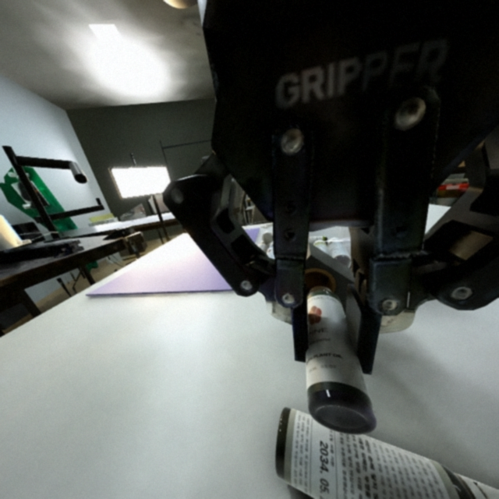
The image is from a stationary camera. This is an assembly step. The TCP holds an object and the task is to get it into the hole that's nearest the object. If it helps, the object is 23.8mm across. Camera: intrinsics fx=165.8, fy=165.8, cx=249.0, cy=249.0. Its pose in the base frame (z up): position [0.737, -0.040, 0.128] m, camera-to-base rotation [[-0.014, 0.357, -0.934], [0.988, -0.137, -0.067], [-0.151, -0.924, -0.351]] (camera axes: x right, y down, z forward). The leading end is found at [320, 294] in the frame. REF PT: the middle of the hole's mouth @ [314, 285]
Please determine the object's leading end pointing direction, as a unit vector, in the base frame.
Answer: [-0.96, 0.26, 0.06]
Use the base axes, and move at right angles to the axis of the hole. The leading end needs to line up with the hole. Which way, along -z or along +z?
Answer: +z
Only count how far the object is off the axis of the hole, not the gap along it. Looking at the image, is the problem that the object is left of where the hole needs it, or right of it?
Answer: It's right of it.
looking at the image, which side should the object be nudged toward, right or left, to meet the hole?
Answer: left
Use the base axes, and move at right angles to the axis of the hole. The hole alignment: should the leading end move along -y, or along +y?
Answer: -y
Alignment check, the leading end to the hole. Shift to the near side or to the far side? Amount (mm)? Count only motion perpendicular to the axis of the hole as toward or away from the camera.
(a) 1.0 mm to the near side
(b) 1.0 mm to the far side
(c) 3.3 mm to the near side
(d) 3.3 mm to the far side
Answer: c
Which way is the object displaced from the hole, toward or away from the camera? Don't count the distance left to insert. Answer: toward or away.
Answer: away
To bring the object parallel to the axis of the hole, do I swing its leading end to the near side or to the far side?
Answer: far side
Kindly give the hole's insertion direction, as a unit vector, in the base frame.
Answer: [-0.97, 0.25, 0.00]
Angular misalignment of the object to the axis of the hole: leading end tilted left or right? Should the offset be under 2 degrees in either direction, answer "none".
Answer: none
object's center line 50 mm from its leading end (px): [331, 364]
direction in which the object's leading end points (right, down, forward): [0.26, -0.44, 0.86]
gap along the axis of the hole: 7.6 mm
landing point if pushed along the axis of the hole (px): [319, 288]
